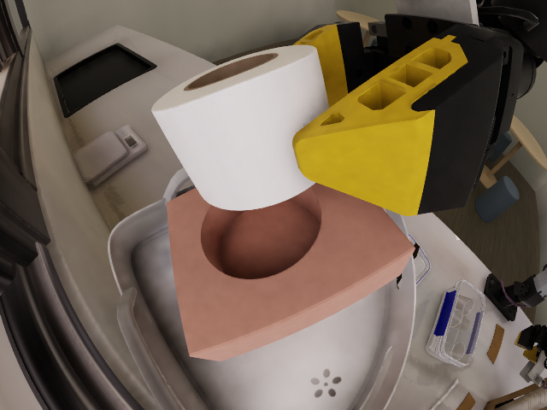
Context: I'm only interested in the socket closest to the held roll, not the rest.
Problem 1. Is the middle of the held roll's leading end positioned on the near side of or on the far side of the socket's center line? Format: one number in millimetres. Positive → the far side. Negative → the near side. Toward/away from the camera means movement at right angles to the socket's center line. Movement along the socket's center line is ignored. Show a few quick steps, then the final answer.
Leading end at (263, 158), socket at (257, 219)
Gap along the axis ≈ 28.1 mm
Pushed straight in, it lands at (278, 198)
Its miss has a component of 11.3 px to the far side
Scale that way ≈ 1.46 px/mm
Offset = 11.3 / 1.46 = 7.7 mm
=> 7.7
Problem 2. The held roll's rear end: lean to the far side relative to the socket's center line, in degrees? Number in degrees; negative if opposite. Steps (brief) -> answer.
Leading end at (263, 158)
30 mm back along its center line: (240, 97)
If it were straight, that would be at (242, 99)
The difference has a component of 3.7 px to the far side
At about 0.98 px/mm, that's 3.7 / 0.98 = 3.8 mm
Its rear end leans asin(3.8 / 30) = 7° that way, so its leading end points to the near side
=> 7
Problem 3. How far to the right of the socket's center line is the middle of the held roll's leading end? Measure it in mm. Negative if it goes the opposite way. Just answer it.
14.0
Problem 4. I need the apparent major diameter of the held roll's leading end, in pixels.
144
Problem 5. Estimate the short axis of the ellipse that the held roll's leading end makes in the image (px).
76
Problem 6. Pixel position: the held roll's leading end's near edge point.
(287, 200)
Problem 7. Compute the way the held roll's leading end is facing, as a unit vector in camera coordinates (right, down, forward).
[0.28, 0.69, 0.67]
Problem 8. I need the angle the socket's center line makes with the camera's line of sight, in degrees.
40
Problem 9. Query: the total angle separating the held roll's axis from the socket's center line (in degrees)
7
